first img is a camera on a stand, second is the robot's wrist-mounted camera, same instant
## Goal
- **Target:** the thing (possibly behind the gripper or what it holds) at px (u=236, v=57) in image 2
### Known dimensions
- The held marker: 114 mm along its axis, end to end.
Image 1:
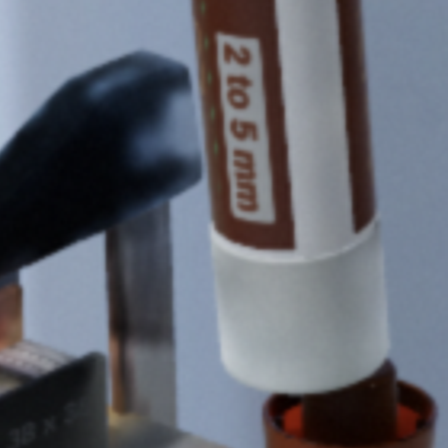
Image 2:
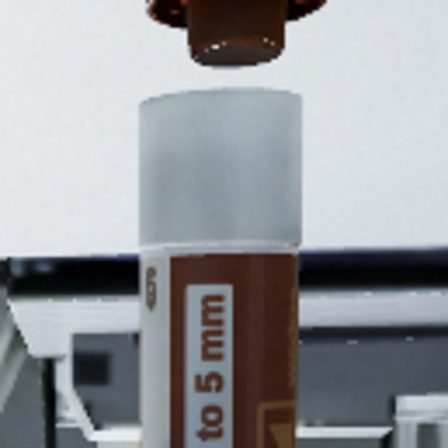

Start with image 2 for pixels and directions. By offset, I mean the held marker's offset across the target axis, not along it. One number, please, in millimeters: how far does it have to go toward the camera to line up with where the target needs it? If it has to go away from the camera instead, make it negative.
+6 mm

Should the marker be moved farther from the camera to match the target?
No

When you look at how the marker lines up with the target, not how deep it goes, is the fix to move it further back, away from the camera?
No

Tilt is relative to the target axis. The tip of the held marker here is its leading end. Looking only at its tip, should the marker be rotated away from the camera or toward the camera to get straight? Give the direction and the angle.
Away from the camera, 5°

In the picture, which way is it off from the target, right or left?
left
